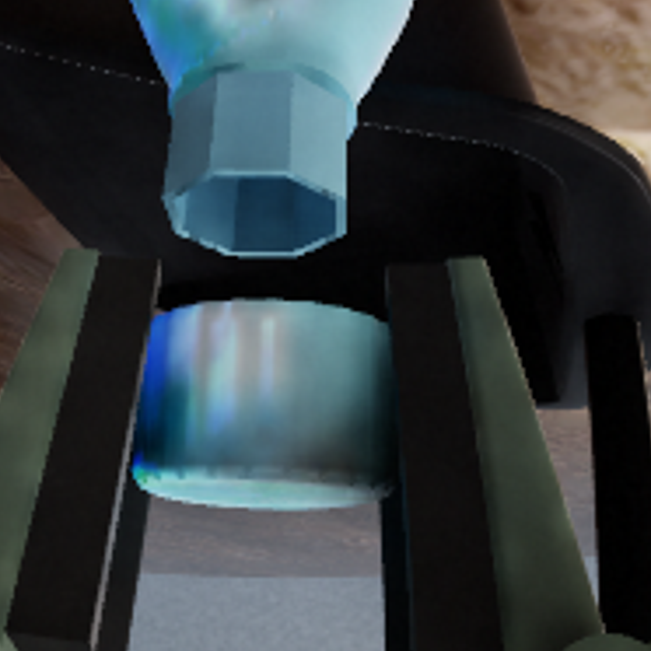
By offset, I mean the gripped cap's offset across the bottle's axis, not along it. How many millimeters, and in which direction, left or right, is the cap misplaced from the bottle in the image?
2.8 mm, right
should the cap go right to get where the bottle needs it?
no
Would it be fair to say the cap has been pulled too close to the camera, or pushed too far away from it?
pulled
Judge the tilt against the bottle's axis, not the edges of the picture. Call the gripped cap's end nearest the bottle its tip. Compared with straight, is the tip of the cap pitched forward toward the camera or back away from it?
The tip is pitched forward toward the camera.
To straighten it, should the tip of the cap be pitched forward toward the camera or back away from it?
The tip should be pitched back away from the camera.
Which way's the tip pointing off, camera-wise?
Toward the camera.
